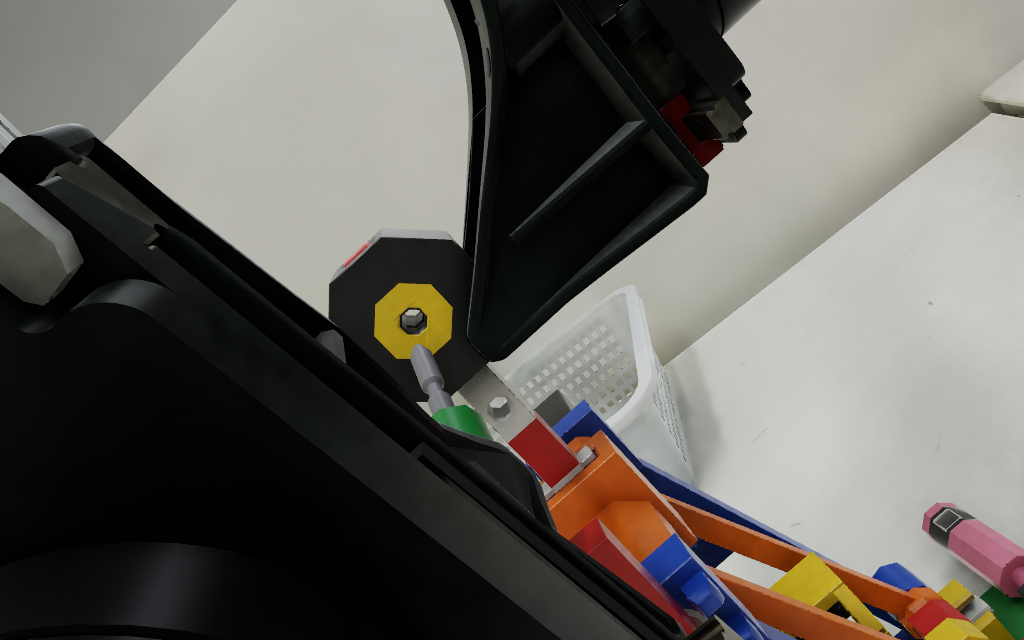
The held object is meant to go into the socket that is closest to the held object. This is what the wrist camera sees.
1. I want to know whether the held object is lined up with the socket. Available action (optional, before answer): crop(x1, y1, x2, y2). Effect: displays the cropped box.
crop(350, 310, 480, 440)
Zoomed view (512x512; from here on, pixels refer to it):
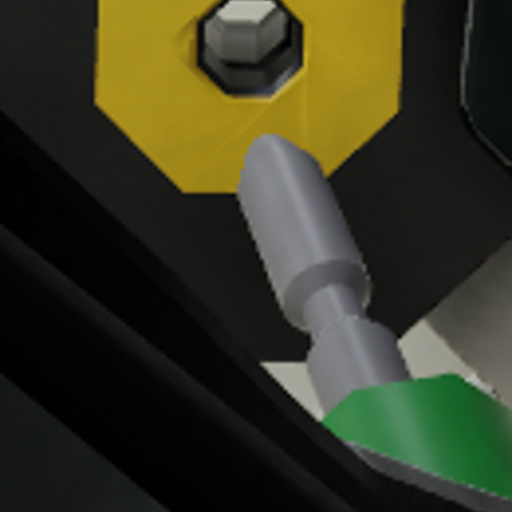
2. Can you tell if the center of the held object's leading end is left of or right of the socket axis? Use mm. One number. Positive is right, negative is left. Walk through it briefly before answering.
Leading end at (266,149), socket at (250,45)
Gap along the axis ≈ 16.2 mm
Pushed straight in, it lands at (259,100)
Its miss has a component of 7.3 px right
Scale that way ≈ 13.77 px/mm
Offset = 7.3 / 13.77 = 0.5 mm
Answer: 0.5
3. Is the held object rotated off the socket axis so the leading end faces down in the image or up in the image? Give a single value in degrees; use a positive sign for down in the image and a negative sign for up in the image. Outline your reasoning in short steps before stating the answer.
Leading end at (266,149)
30 mm back along its center line: (384,435)
If it were straight, that would be at (282,261)
The difference has a component of 193.6 px down in the image
At about 15.86 px/mm, that's 193.6 / 15.86 = 12.2 mm
Its tail end leans asin(12.2 / 30) = 24° that way, so its leading end points up in the image
Answer: -24
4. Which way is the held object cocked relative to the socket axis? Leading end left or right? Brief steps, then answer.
Leading end at (266,149)
30 mm back along its center line: (384,435)
If it were straight, that would be at (282,261)
The difference has a component of 101.1 px right
At about 16.52 px/mm, that's 101.1 / 16.52 = 6.1 mm
Its tail end leans asin(6.1 / 30) = 12° that way, so its leading end points left
Answer: Left
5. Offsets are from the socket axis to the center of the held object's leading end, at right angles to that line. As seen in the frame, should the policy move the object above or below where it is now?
Above
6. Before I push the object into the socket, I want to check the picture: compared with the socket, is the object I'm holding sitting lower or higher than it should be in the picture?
lower
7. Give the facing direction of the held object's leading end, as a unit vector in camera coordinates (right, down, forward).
[-0.33, -0.56, 0.76]
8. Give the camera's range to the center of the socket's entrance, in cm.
24.6 cm
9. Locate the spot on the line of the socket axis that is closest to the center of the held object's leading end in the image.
(257,91)
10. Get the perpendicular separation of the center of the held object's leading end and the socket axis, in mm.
4.1 mm
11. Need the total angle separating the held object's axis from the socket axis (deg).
27°
